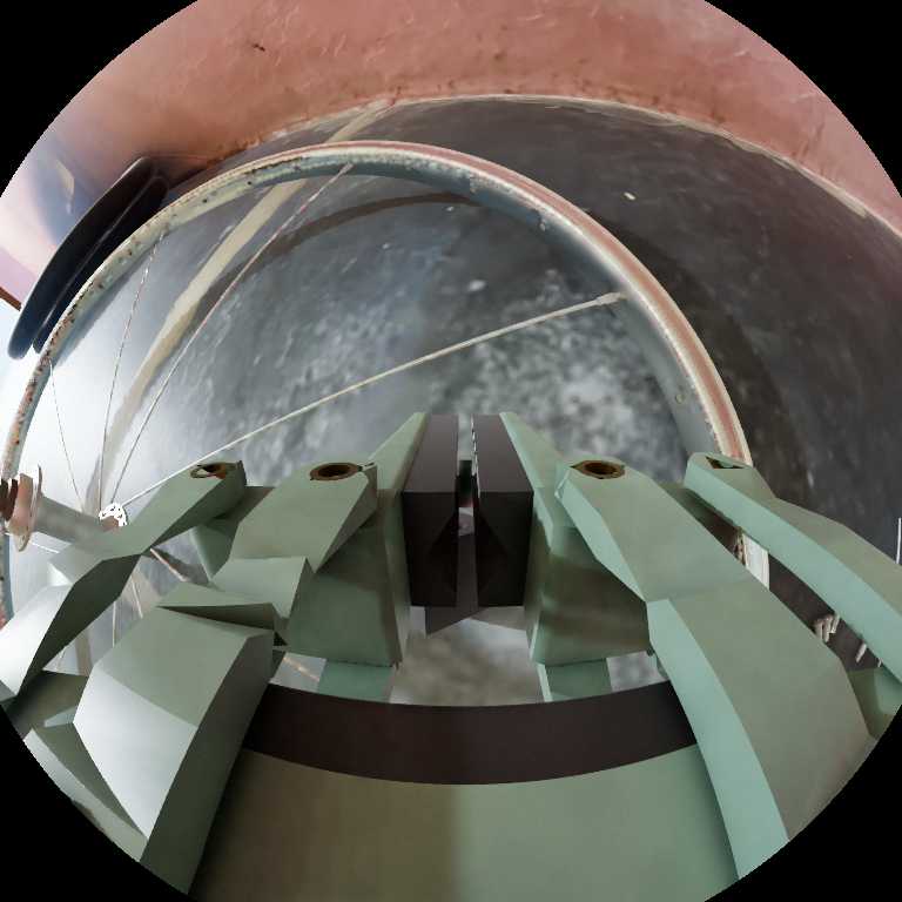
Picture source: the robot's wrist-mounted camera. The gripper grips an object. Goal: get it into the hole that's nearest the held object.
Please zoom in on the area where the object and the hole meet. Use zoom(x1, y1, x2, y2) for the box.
zoom(400, 440, 530, 570)
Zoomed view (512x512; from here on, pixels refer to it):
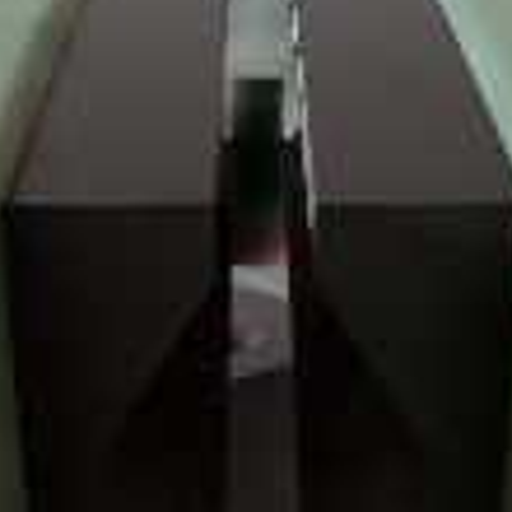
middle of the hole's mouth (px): (217, 339)
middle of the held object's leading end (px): (257, 265)
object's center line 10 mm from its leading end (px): (257, 126)
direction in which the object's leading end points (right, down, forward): [0.00, 1.00, -0.02]

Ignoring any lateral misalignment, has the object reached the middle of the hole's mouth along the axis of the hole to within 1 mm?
no
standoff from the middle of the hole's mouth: 7.7 mm
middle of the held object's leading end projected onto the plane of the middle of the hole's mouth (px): (257, 366)
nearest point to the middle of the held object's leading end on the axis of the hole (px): (216, 243)
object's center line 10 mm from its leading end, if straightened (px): (255, 127)

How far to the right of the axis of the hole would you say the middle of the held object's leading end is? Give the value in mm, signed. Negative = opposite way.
3.0

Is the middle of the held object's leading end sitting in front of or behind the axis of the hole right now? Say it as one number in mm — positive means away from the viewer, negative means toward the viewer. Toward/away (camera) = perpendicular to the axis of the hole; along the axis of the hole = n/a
-6.8

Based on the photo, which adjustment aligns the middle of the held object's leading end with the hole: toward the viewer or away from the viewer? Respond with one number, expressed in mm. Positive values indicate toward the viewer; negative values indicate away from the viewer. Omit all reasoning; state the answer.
-6.8
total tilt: 7°
